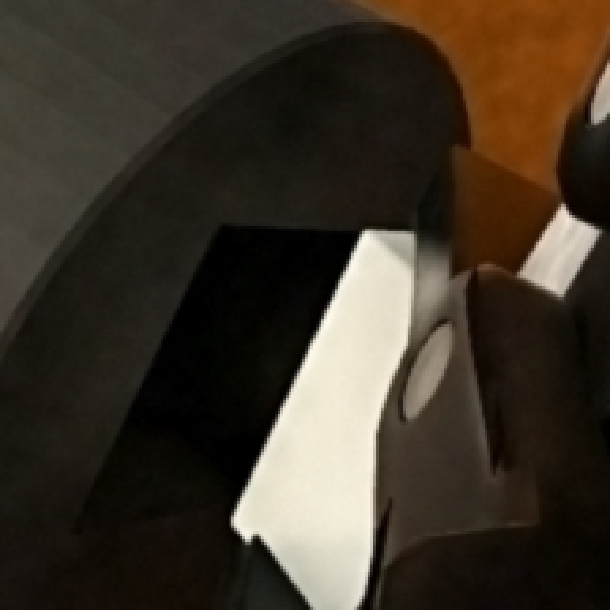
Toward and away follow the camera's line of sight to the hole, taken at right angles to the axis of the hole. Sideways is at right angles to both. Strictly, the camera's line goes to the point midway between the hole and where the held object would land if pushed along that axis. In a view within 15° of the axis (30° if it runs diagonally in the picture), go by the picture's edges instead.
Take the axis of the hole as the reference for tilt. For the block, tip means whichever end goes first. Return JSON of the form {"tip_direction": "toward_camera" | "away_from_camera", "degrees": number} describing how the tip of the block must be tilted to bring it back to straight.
{"tip_direction": "toward_camera", "degrees": 12}
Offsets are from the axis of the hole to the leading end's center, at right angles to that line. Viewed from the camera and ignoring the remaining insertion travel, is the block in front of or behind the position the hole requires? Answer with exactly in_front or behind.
behind
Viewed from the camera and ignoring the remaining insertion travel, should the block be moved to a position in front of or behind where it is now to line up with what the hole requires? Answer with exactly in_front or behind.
in_front
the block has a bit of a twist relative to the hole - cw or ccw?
ccw
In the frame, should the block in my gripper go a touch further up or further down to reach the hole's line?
down
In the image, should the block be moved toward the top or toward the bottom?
Bottom
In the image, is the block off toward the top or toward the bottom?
Top
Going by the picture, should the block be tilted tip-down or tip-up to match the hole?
tip-down
